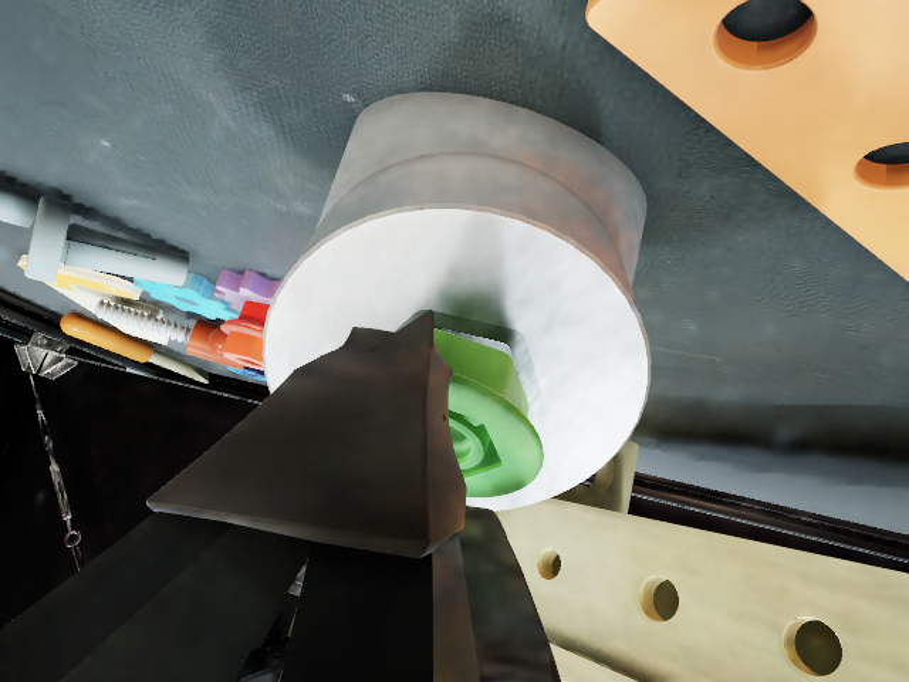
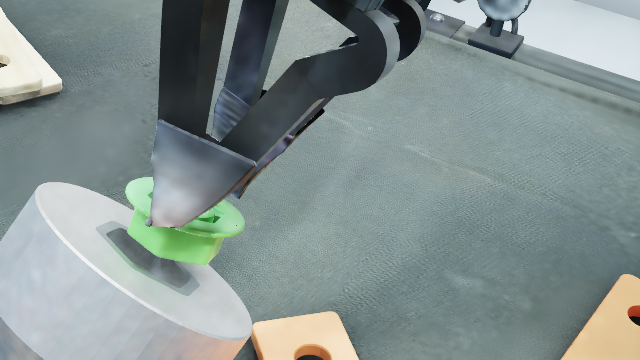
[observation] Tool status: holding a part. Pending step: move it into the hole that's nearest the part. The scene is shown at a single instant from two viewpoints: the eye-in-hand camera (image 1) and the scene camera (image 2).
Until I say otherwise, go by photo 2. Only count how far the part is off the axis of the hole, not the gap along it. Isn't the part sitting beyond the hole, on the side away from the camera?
Yes
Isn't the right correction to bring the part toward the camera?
Yes
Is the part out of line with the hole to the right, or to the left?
right
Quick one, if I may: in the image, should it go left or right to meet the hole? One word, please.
left
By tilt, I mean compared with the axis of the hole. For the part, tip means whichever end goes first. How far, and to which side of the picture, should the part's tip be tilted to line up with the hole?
15° to the left
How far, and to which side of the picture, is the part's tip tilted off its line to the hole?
15° to the right
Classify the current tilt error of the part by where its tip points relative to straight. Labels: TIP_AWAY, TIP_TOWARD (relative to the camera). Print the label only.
TIP_AWAY
